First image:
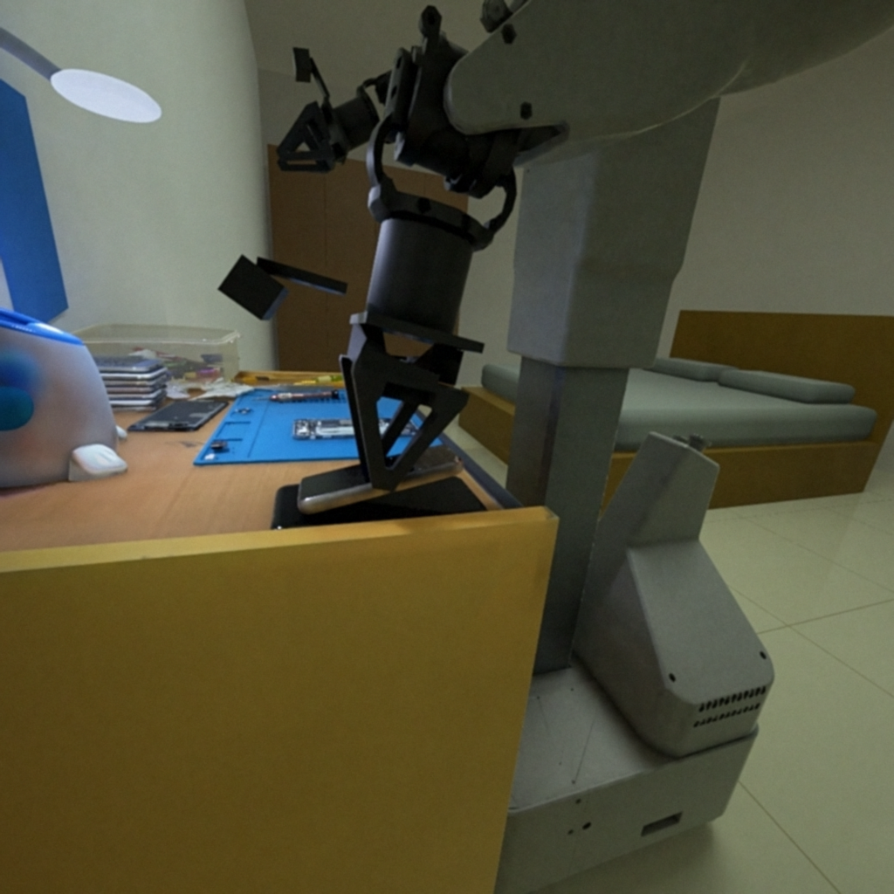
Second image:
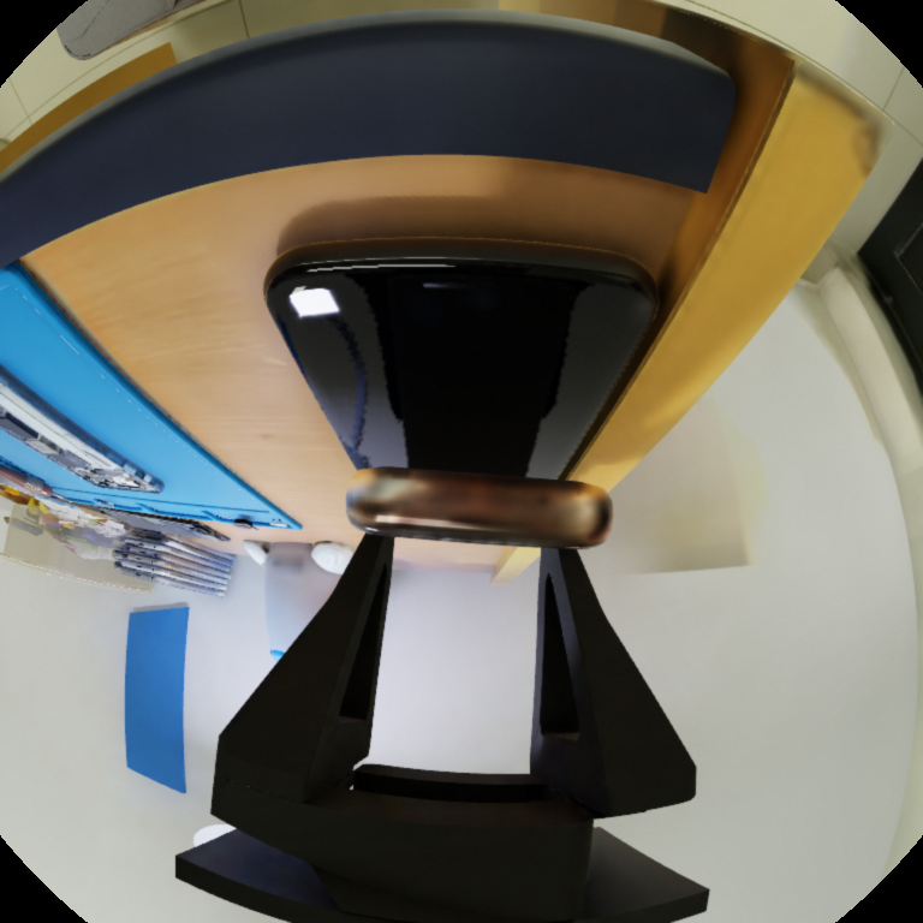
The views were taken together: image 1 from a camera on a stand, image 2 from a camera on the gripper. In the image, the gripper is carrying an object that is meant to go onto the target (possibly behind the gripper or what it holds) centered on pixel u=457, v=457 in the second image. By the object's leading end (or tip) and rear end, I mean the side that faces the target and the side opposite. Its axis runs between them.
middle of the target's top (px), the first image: [381, 497]
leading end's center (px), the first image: [382, 483]
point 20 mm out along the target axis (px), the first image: [381, 471]
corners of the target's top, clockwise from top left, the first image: [277, 483], [458, 473], [491, 511], [269, 530]
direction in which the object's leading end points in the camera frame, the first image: [0.15, 0.93, 0.33]
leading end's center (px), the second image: [471, 499]
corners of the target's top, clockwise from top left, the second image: [244, 275], [677, 287], [531, 521], [382, 516]
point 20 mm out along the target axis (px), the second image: [454, 523]
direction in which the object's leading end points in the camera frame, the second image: [0.08, -0.98, 0.18]
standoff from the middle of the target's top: 13 mm
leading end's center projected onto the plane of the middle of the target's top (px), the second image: [472, 457]
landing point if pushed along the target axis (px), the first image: [382, 500]
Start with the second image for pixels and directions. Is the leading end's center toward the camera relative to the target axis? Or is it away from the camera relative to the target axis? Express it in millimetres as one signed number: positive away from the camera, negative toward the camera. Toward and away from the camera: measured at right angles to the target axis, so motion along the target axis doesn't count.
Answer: 0
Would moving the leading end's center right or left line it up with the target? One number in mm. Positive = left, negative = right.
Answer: 5
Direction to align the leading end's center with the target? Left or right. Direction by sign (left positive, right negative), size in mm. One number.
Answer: 5
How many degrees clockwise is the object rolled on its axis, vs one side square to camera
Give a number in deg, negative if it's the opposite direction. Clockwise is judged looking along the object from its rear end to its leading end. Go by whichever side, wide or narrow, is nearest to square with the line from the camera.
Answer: 2
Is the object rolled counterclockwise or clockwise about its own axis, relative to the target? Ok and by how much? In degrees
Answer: 1 deg clockwise
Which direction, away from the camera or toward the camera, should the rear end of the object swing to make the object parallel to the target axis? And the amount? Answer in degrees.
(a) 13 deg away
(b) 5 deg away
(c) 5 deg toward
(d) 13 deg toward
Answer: d
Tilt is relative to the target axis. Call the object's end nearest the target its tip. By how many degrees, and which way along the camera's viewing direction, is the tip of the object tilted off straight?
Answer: 13° toward the camera
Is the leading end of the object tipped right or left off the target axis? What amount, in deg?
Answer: 3 deg right
